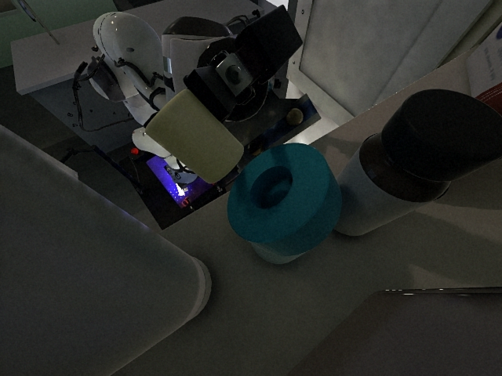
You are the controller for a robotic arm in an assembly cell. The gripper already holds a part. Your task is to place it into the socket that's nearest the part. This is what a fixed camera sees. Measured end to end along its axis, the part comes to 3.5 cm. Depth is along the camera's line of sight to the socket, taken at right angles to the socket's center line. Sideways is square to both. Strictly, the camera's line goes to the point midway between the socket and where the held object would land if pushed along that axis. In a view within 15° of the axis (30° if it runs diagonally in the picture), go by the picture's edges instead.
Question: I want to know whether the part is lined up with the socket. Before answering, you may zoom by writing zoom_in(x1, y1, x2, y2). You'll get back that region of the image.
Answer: zoom_in(120, 10, 340, 230)
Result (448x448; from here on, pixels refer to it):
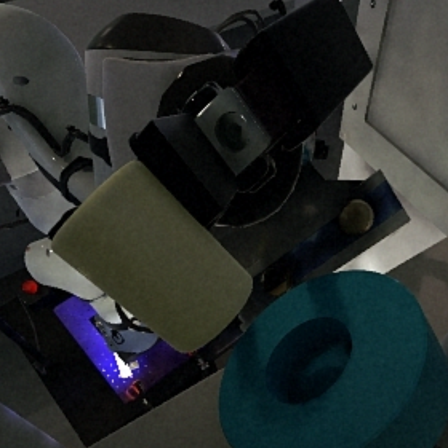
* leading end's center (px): (216, 315)
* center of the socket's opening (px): (305, 358)
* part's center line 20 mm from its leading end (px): (152, 253)
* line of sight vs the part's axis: 73 deg
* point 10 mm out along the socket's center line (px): (286, 338)
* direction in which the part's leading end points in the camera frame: [0.63, 0.62, 0.46]
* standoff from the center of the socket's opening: 27 mm
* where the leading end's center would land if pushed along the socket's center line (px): (277, 370)
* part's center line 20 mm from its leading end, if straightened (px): (153, 258)

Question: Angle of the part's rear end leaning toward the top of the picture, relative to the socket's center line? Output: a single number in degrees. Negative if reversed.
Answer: 2

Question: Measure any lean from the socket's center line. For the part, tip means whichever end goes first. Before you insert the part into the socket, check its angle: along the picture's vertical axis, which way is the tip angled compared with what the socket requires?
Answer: Down

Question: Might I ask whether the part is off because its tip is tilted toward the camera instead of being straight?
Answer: Yes

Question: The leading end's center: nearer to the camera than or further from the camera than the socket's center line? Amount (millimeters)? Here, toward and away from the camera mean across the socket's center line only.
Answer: 5 mm further

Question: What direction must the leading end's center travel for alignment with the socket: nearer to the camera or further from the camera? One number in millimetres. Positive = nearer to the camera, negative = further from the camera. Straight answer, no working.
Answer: 5

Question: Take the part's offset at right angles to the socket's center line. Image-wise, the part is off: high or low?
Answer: Low

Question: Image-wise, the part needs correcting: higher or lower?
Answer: Higher
